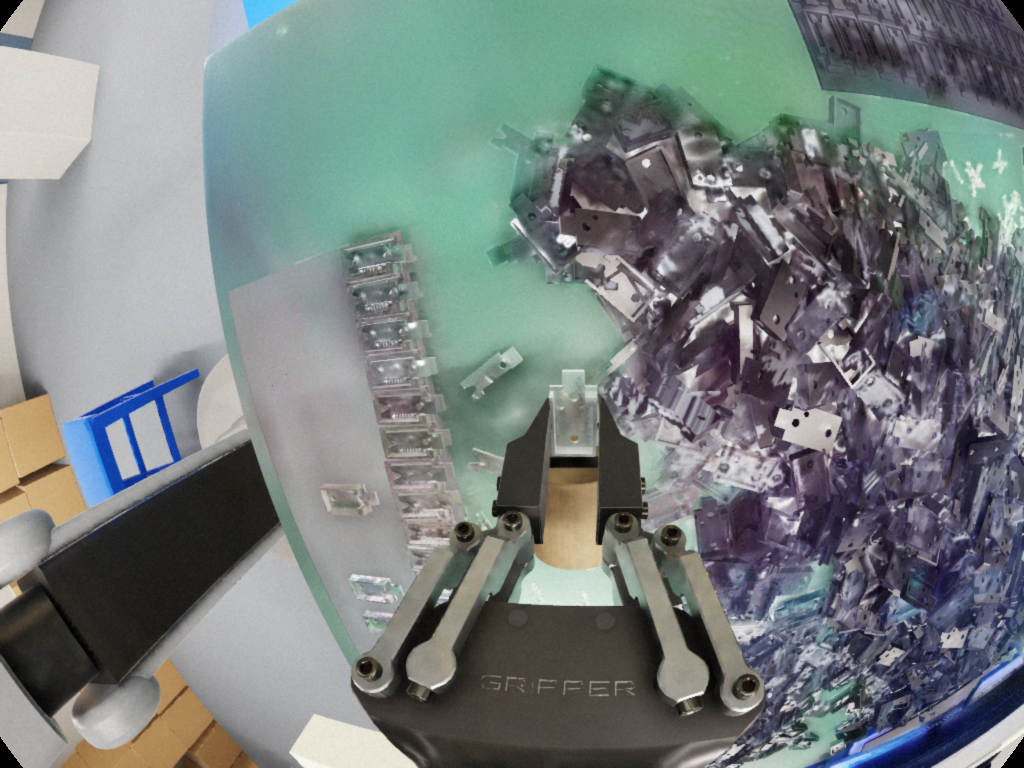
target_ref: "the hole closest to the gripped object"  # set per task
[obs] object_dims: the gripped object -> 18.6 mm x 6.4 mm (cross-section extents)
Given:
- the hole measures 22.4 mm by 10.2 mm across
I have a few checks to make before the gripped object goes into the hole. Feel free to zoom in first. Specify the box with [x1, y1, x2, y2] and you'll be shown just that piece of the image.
[510, 320, 680, 490]
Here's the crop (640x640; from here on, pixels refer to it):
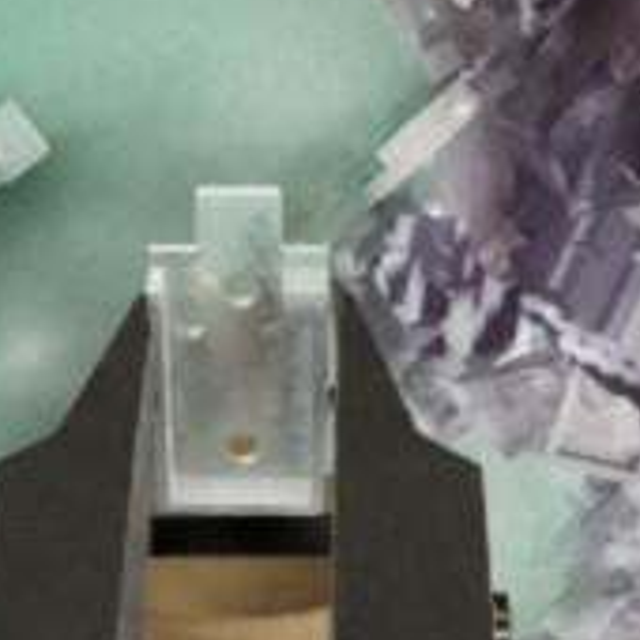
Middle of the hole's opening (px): [244, 535]
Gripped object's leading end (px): [241, 496]
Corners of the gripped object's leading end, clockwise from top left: [161, 477], [324, 480], [323, 516], [156, 512]
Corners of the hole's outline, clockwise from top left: [150, 518], [342, 515], [344, 553], [141, 555]
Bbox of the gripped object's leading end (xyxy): [156, 477, 324, 516]
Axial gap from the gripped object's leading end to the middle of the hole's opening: 5 mm
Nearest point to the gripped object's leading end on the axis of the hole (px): [243, 498]
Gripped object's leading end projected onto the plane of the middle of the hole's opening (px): [242, 533]
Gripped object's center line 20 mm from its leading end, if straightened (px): [235, 327]
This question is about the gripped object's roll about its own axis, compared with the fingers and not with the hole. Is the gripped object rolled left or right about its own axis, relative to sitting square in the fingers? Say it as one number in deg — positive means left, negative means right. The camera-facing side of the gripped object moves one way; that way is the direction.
2
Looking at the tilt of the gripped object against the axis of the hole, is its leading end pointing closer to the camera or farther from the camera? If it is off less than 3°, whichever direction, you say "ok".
Farther
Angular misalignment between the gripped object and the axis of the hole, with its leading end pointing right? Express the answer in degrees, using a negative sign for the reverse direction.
-1
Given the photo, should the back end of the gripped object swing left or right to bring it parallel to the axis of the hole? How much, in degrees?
1° left
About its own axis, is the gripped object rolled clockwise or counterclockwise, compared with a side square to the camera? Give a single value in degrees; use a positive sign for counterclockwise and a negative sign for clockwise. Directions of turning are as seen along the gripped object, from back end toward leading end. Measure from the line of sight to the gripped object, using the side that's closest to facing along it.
-3
